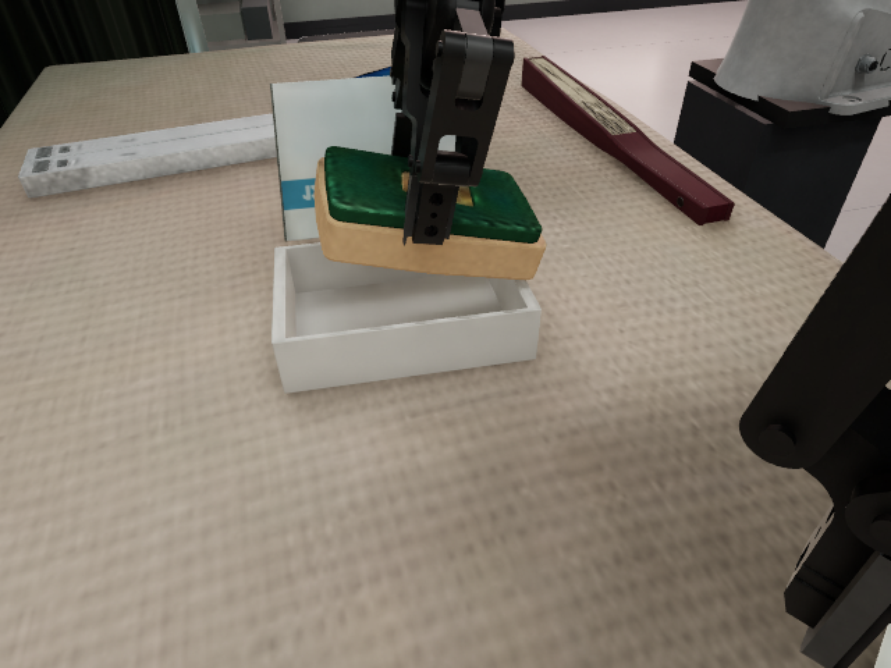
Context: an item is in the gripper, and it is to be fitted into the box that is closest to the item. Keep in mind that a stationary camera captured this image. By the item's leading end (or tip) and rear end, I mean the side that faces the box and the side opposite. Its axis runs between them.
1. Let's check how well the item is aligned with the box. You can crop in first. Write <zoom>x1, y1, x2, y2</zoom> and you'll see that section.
<zoom>140, 0, 640, 500</zoom>
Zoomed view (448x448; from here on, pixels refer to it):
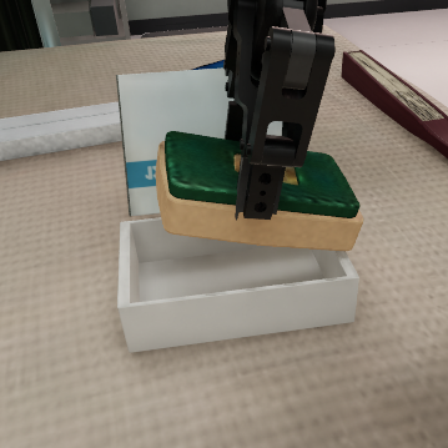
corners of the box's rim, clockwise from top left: [131, 221], [312, 202], [347, 276], [128, 302]
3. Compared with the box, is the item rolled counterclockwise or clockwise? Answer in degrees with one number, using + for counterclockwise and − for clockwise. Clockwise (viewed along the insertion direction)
-0.3
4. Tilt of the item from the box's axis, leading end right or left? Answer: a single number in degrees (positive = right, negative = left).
-14.1
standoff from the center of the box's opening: 21.1 mm
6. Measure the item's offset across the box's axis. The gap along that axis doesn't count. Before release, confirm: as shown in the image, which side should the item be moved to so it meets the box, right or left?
Left
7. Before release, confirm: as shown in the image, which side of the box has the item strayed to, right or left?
Right
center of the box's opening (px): [231, 246]
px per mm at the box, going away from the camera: 0.9
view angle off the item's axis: 59.8°
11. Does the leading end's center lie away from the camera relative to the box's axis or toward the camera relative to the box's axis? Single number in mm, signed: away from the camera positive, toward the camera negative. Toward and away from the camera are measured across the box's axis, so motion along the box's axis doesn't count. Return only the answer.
4.0
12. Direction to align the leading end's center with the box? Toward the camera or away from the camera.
toward
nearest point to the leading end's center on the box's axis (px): [229, 217]
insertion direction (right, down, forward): [0.01, 0.77, 0.64]
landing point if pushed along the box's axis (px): [253, 241]
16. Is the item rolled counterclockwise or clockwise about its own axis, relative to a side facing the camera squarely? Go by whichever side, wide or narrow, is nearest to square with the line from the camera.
counterclockwise
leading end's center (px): [252, 212]
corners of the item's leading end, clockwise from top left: [155, 171], [326, 193], [355, 256], [156, 236]
